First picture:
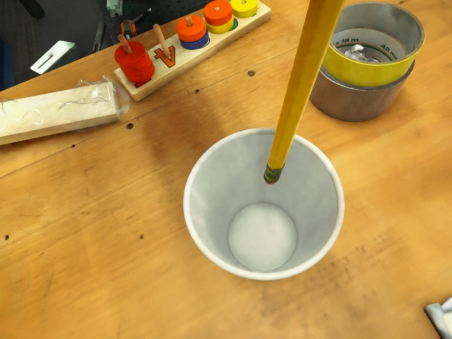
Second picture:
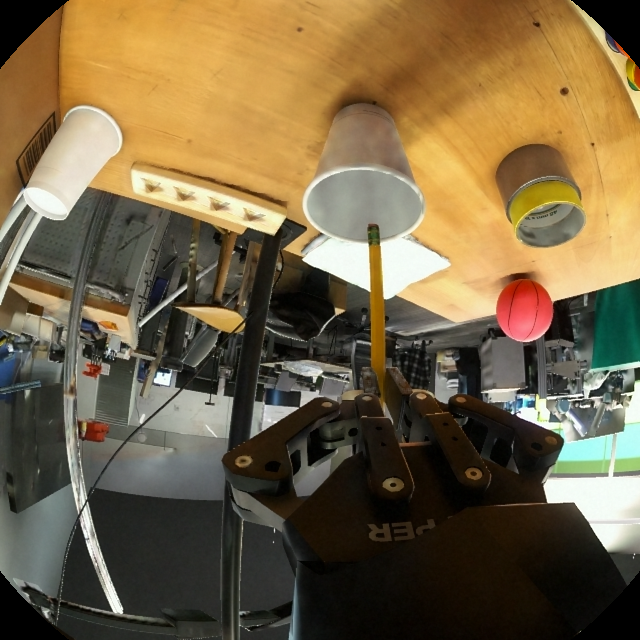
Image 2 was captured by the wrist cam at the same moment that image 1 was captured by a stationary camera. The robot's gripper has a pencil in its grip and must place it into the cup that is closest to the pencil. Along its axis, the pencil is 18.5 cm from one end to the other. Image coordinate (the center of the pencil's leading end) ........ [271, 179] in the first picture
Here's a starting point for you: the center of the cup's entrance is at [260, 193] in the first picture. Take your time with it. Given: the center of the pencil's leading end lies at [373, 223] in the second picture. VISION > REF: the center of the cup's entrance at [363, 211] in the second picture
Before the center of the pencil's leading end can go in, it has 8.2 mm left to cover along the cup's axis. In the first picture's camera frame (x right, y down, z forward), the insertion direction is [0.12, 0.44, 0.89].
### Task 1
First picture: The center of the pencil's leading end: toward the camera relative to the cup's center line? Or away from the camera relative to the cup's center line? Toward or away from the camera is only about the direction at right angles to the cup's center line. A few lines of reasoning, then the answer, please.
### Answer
The first picture: leading end at [271, 179], cup at [260, 193]
The second picture: leading end at [373, 223], cup at [363, 211]
Let g be the gap along the axis, d the offset away from the first picture's camera, and s the offset to the right in the first picture
s ≈ 5.4 mm
In the first picture it looks 7.5 mm out along the axis: 0.36 g + 0.93 d - 0.05 s = 7.5
In the second picture it looks 8.4 mm out along the axis: 0.78 g - 0.22 d + 0.59 s = 8.4
Solving: g = 8.2 mm, d = 5.2 mm
Answer: away

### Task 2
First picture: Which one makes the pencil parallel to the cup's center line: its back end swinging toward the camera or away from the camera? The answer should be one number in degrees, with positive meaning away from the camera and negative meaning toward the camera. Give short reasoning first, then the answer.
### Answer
If it were straight, the pencil would be seen about 24° from end-on
It's seen about 27° from end-on
Its back end leans 27 - 24 = 3° away from the camera, so its leading end points toward the camera
Answer: -3

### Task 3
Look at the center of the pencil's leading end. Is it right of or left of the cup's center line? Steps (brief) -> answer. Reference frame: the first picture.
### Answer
Leading end at [271, 179], cup at [260, 193]
Gap along the axis ≈ 8.2 mm
Pushed straight in, it lands at [270, 185]
Its miss has a component of 9.8 px right
Scale that way ≈ 1.82 px/mm
Offset = 9.8 / 1.82 = 5.4 mm
Answer: right

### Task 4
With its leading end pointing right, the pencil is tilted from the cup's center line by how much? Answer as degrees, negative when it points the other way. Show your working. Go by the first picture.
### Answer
Leading end at [271, 179]
50 mm back along its center line: [289, 122]
If it were straight, that would be at [274, 125]
The difference has a component of 15.7 px right
At about 2.73 px/mm, that's 15.7 / 2.73 = 5.8 mm
Its back end leans asin(5.8 / 50) = 7° that way, so its leading end points left
Answer: -7
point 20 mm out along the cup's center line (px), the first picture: [260, 179]
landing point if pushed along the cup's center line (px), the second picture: [373, 215]
